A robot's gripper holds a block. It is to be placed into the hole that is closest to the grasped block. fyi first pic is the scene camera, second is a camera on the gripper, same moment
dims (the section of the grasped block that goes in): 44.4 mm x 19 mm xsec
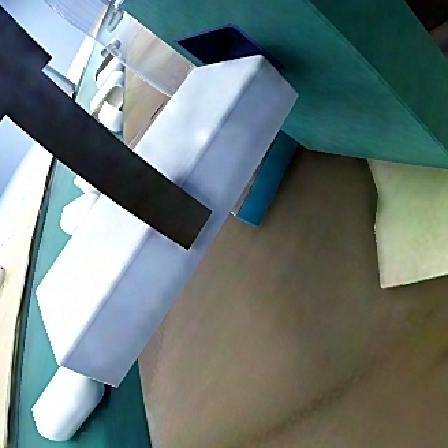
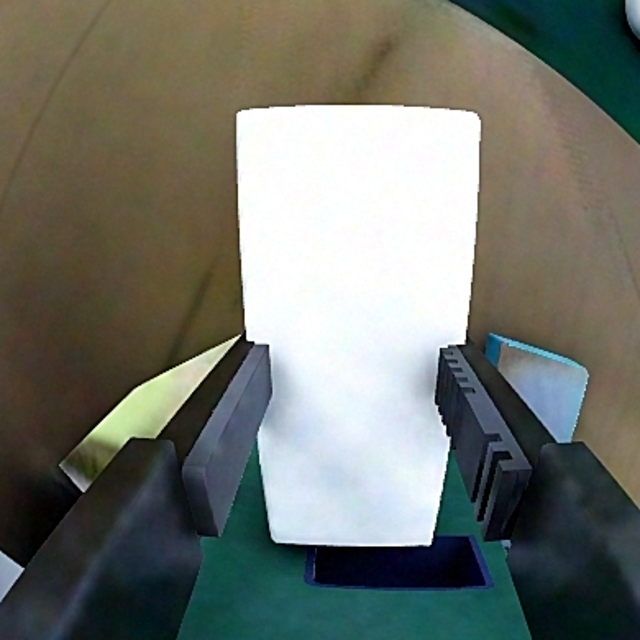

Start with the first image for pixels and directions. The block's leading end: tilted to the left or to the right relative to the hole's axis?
Right
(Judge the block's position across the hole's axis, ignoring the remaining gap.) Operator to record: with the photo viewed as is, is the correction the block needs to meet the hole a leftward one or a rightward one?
Leftward
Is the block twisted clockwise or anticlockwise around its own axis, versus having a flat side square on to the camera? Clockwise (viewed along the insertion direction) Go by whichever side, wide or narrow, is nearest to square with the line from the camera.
Clockwise
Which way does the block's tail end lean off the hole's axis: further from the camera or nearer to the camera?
Nearer
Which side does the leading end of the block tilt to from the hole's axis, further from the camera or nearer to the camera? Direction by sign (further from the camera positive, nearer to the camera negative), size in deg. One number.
7
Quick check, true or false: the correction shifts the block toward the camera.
False
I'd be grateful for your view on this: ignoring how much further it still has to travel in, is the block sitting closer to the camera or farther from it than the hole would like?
closer
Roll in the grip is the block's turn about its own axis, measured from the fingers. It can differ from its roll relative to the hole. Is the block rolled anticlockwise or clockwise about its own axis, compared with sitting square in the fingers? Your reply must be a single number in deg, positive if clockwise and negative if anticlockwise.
0
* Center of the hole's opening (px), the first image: (222, 52)
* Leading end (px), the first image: (242, 77)
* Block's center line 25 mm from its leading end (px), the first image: (203, 134)
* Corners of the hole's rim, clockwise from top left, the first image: (176, 41), (232, 25), (280, 67), (215, 72)
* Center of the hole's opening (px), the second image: (398, 559)
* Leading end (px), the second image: (351, 524)
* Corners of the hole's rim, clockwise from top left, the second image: (317, 531), (467, 536), (486, 585), (312, 583)
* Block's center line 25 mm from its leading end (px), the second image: (352, 455)
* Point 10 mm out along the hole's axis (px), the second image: (403, 534)
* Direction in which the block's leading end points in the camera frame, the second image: [0.00, 0.92, 0.38]
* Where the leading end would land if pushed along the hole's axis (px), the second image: (349, 545)
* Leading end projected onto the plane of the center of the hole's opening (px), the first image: (252, 58)
